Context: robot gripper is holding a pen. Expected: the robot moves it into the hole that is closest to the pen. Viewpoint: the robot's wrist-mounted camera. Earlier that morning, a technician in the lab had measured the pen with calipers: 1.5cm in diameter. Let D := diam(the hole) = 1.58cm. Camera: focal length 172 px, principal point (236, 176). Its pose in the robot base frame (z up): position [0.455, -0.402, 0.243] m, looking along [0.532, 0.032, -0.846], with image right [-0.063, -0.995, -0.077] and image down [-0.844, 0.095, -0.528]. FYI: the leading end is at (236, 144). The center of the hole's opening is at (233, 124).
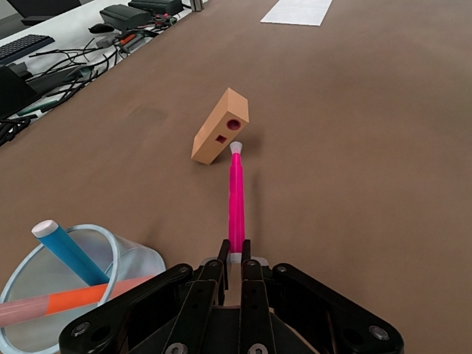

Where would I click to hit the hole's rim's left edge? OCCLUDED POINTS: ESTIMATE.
(227, 124)

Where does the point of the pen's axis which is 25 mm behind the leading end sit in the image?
(236, 161)

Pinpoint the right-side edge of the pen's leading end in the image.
(241, 144)

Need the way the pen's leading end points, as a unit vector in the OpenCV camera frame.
[0.00, -0.85, 0.52]

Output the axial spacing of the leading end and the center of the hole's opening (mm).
33.5

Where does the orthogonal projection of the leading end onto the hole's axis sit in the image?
(233, 143)

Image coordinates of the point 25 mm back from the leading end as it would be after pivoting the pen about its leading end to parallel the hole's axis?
(236, 161)

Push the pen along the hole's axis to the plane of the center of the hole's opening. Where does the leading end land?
(236, 125)

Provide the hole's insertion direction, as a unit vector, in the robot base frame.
[1.00, -0.06, 0.00]

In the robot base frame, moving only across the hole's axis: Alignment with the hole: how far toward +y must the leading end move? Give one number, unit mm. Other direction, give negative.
3.1

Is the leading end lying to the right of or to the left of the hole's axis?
right

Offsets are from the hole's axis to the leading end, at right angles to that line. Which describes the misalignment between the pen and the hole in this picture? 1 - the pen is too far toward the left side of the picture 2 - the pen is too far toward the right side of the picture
2

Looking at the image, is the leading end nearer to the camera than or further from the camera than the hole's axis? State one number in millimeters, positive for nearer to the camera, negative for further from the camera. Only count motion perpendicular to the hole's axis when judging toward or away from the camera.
-1.6

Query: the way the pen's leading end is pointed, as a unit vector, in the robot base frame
[1.00, -0.06, 0.01]

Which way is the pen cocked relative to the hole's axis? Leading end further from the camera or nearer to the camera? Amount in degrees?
1° nearer

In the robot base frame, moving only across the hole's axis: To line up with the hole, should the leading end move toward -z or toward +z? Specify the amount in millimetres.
1.8 mm +z
